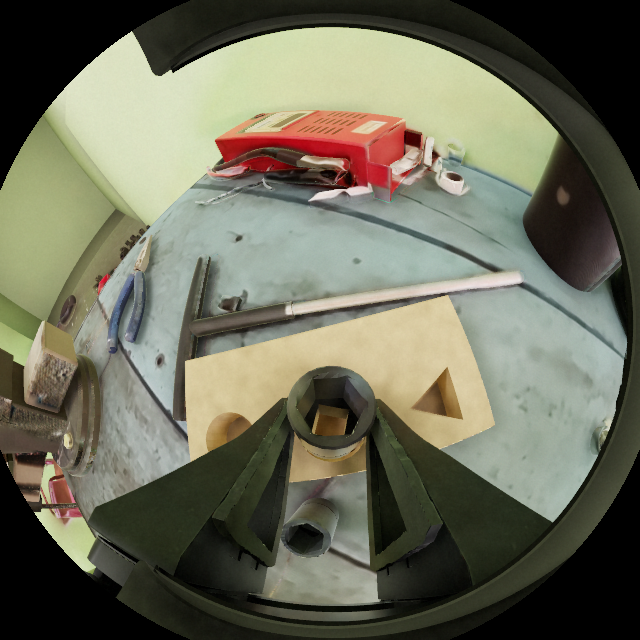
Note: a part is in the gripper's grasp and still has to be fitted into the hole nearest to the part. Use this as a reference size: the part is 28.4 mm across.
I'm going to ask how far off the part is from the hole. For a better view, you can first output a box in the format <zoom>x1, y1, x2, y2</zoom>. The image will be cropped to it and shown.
<zoom>290, 370, 400, 480</zoom>
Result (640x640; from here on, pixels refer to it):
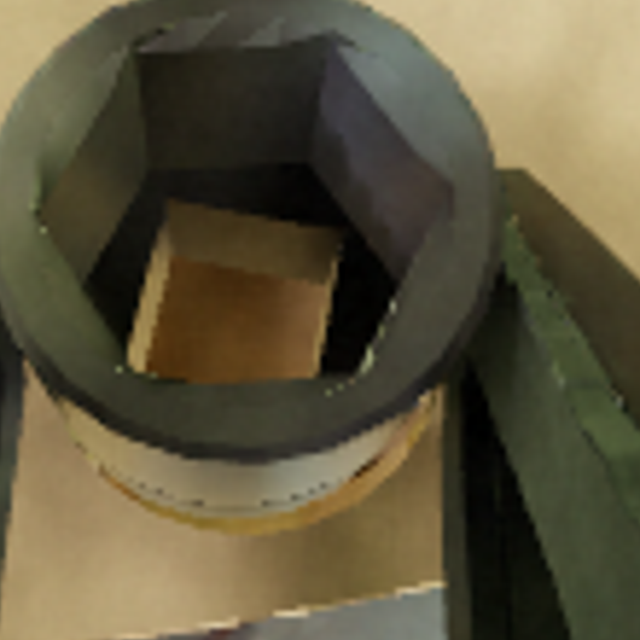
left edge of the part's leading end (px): [51, 337]
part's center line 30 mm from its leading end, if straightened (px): [161, 356]

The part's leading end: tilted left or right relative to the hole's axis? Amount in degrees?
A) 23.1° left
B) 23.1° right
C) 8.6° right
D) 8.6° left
D

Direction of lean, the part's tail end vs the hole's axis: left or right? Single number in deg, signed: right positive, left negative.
8.6
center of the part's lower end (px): [232, 345]
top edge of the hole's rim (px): [240, 142]
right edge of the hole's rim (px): [447, 332]
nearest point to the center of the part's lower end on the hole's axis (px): [232, 341]

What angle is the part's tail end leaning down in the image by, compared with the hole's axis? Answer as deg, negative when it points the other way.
-13.1
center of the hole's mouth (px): [242, 339]
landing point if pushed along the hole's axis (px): [242, 343]
